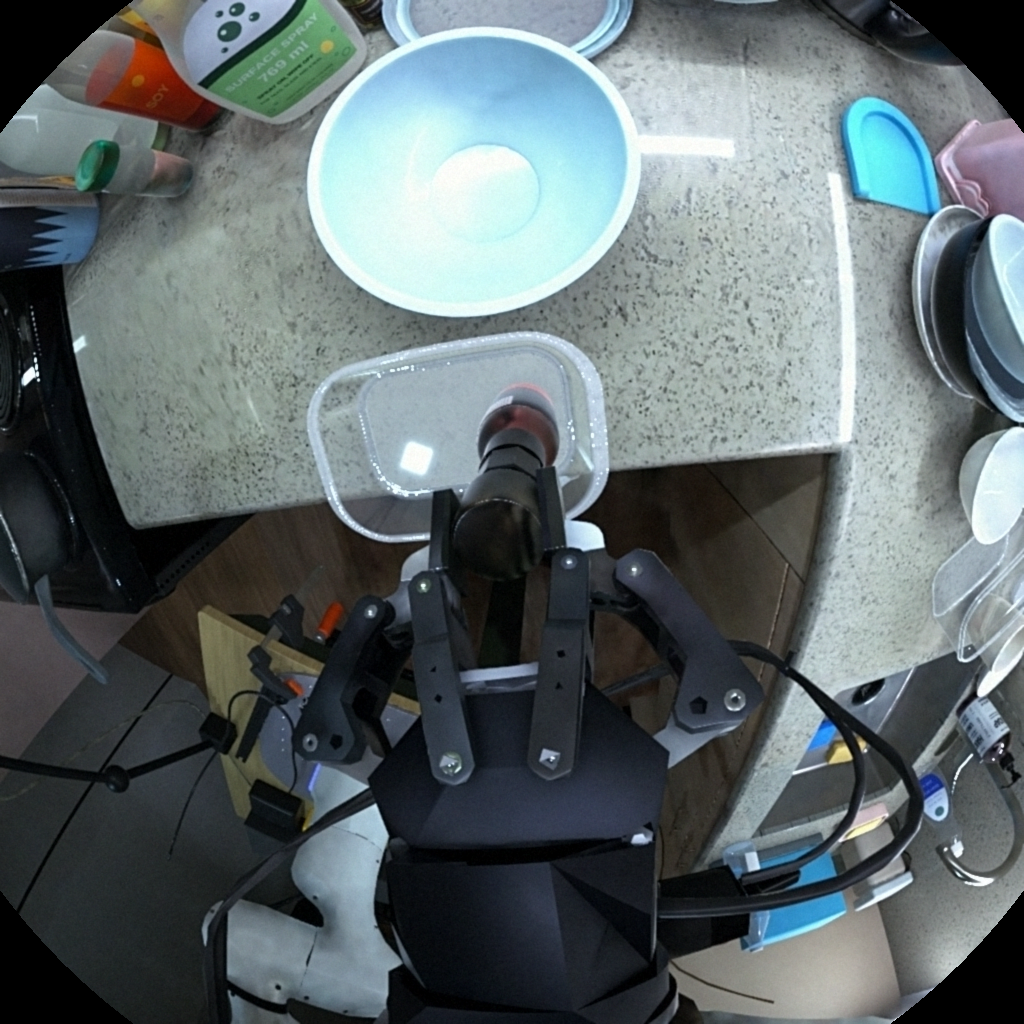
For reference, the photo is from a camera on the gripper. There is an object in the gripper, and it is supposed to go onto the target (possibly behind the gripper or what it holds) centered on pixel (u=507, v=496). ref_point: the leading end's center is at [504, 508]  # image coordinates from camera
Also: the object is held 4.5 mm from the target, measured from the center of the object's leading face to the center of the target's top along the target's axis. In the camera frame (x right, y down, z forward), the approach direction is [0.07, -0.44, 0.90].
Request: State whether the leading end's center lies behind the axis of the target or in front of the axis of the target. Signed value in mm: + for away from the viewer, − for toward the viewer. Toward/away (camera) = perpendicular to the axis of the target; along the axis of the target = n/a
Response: 3.3
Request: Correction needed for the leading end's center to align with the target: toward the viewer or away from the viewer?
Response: toward
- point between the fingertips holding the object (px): [500, 493]
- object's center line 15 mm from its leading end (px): [501, 527]
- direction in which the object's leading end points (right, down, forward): [0.06, -0.46, 0.89]
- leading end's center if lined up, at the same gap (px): [506, 501]
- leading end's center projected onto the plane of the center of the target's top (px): [505, 504]
